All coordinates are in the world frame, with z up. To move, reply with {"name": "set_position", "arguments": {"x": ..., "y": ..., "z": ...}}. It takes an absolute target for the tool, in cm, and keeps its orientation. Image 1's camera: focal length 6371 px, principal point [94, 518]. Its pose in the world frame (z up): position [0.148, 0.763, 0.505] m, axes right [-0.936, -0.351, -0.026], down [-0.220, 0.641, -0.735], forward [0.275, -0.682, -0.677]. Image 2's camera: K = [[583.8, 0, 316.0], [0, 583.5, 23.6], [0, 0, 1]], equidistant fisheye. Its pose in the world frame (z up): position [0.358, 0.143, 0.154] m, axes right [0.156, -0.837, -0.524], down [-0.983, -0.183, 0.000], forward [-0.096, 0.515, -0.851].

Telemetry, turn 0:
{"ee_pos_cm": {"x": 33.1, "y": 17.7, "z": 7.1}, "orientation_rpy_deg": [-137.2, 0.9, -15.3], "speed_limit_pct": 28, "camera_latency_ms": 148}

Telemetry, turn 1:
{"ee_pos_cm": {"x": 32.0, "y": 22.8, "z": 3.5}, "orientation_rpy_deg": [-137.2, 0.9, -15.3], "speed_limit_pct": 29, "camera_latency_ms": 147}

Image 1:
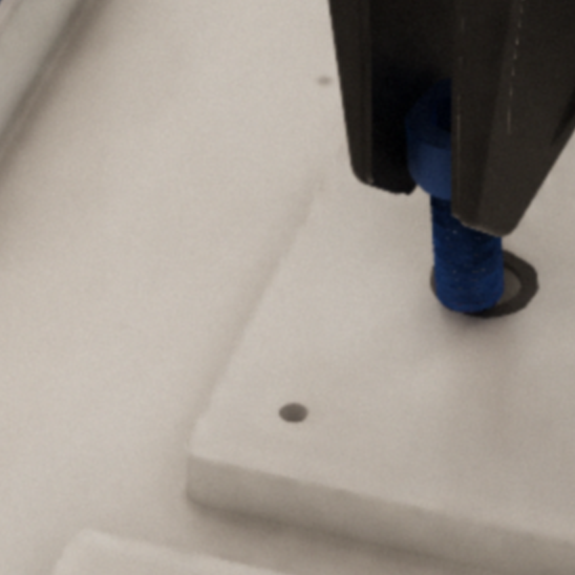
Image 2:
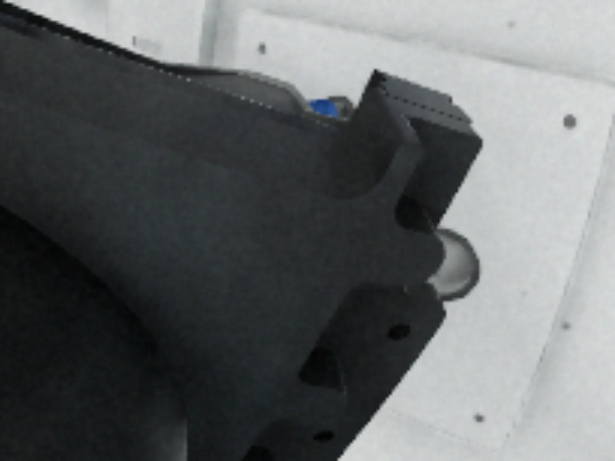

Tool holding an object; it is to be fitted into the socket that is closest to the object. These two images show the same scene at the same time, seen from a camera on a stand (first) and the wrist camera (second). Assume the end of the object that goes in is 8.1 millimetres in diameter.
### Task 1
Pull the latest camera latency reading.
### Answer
147 ms
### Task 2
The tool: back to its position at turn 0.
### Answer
{"name": "set_position", "arguments": {"x": 33.1, "y": 17.7, "z": 7.1}}
